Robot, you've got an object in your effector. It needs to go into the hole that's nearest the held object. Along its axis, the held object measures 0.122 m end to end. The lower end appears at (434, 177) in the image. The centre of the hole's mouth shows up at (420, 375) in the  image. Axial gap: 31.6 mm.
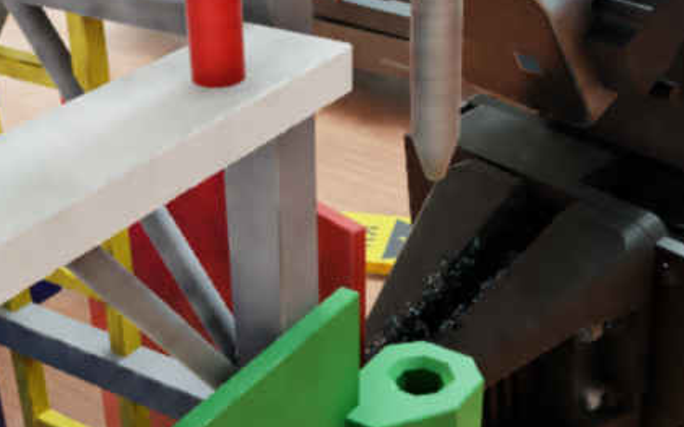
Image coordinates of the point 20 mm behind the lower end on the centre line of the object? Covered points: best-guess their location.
(436, 24)

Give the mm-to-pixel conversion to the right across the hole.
7.1

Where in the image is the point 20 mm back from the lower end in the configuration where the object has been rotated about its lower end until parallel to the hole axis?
(440, 24)

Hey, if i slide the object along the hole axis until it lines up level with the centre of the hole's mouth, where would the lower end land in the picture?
(427, 380)

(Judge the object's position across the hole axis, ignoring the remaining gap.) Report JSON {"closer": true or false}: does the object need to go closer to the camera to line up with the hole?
{"closer": false}

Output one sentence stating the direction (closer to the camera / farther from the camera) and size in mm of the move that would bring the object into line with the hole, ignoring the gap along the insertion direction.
Move it 1.2 mm farther from the camera.

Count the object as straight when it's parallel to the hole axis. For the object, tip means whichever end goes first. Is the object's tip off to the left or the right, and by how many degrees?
The right, 2°

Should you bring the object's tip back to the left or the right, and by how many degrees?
The left, 2°

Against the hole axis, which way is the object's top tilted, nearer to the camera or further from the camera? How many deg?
0 degrees

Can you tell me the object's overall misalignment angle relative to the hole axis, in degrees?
2 degrees

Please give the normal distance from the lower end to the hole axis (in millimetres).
1.6 mm
